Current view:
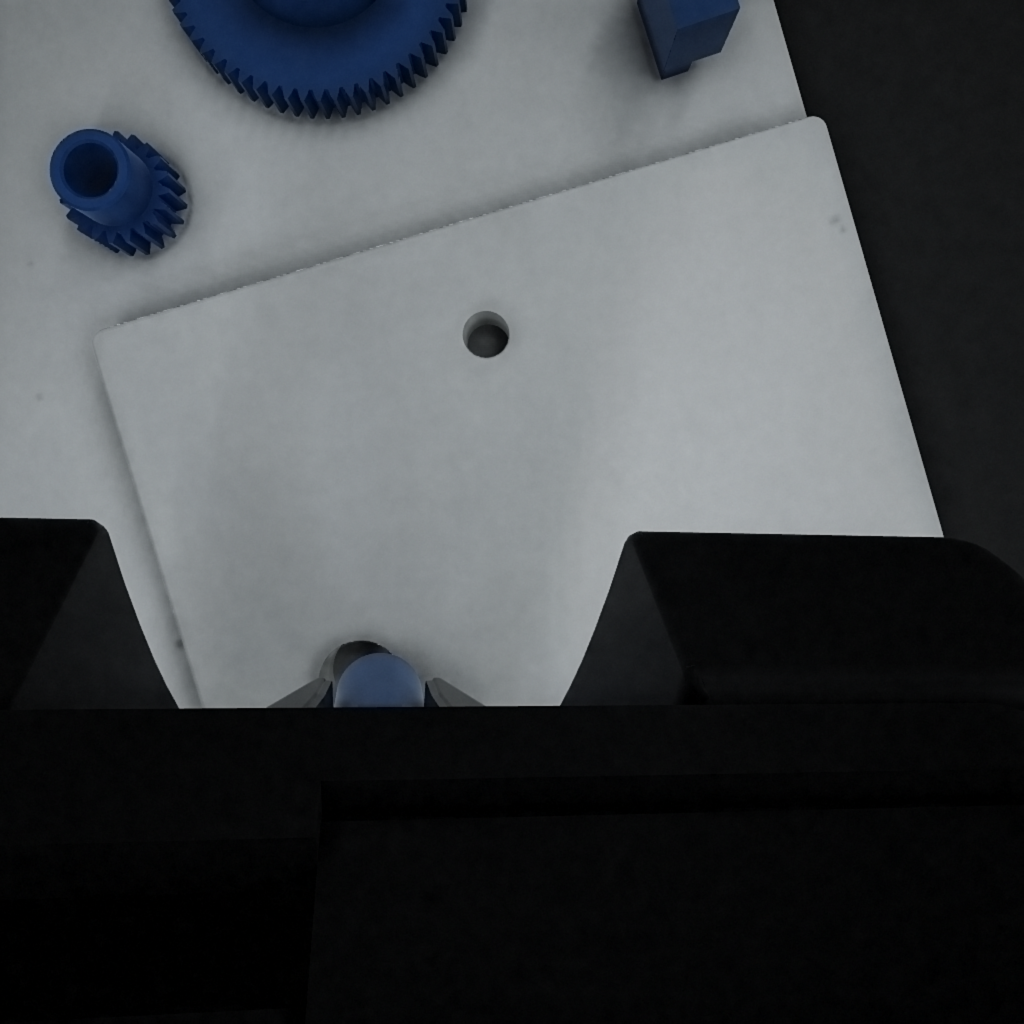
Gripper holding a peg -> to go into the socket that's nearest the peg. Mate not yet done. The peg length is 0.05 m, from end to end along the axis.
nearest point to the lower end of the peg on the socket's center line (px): (353, 692)
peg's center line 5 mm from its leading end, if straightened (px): (375, 699)
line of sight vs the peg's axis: 15°
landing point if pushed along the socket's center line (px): (386, 684)

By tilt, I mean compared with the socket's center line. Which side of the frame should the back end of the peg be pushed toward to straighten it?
Left

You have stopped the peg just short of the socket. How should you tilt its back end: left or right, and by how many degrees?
Left, 8°
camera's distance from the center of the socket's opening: 18.7 cm
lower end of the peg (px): (379, 693)
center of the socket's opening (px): (360, 683)

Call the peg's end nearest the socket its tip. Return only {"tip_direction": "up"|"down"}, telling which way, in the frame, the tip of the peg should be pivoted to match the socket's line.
{"tip_direction": "down"}

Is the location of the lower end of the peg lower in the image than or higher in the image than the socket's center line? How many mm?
lower, 0.2 mm
